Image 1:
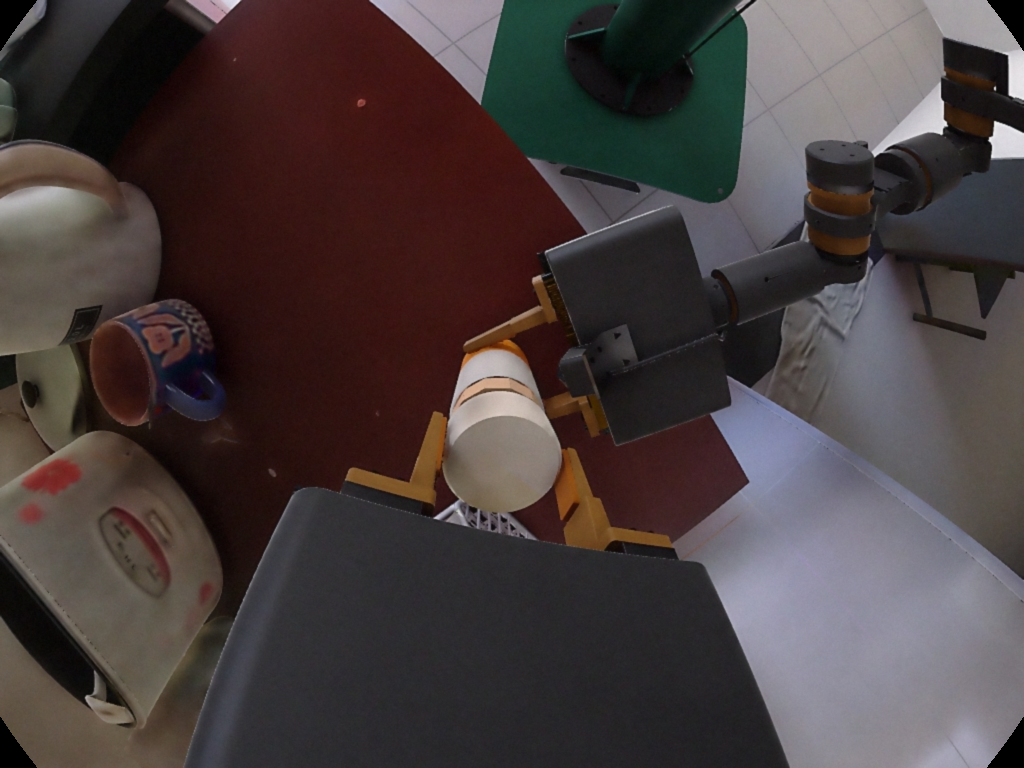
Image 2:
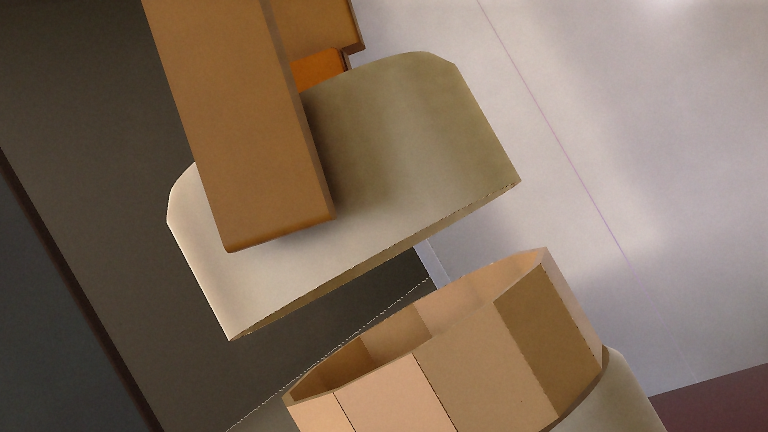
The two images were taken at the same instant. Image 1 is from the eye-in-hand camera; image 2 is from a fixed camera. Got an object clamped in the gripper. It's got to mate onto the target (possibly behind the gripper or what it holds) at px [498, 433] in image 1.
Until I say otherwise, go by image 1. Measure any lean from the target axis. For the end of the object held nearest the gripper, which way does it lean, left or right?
right

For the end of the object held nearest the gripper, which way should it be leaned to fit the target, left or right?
left

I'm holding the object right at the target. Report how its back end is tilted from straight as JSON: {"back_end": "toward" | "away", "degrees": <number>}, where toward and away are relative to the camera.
{"back_end": "away", "degrees": 2}
